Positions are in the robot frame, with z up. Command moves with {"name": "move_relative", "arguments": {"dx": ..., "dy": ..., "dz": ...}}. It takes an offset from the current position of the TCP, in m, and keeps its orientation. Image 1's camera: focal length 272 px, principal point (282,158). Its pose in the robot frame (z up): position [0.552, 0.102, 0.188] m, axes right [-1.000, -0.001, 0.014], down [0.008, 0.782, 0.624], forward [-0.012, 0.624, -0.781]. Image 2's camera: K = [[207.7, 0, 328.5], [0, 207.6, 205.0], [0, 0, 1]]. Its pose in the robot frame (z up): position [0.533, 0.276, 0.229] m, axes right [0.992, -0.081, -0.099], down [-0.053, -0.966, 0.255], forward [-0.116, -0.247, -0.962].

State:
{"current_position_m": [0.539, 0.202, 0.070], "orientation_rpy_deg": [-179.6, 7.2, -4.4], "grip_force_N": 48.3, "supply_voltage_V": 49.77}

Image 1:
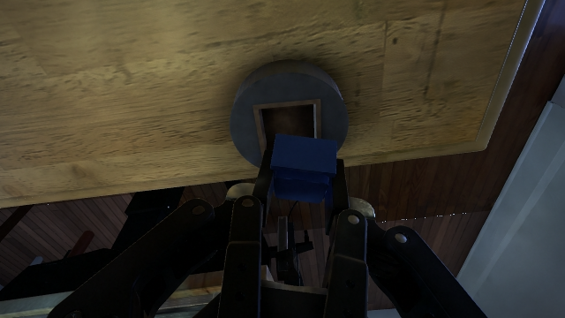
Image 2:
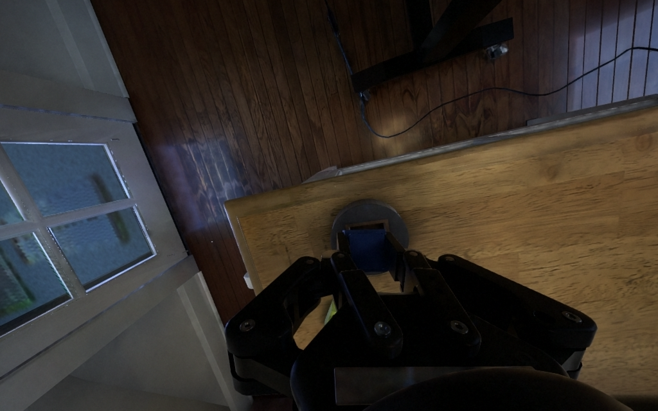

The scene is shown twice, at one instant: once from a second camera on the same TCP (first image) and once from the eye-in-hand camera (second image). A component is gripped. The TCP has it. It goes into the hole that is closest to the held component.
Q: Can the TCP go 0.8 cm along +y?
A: {"name": "move_relative", "arguments": {"dx": 0.000, "dy": 0.008, "dz": 0.000}}
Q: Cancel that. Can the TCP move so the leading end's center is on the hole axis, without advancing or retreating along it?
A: {"name": "move_relative", "arguments": {"dx": 0.008, "dy": -0.003, "dz": 0.000}}
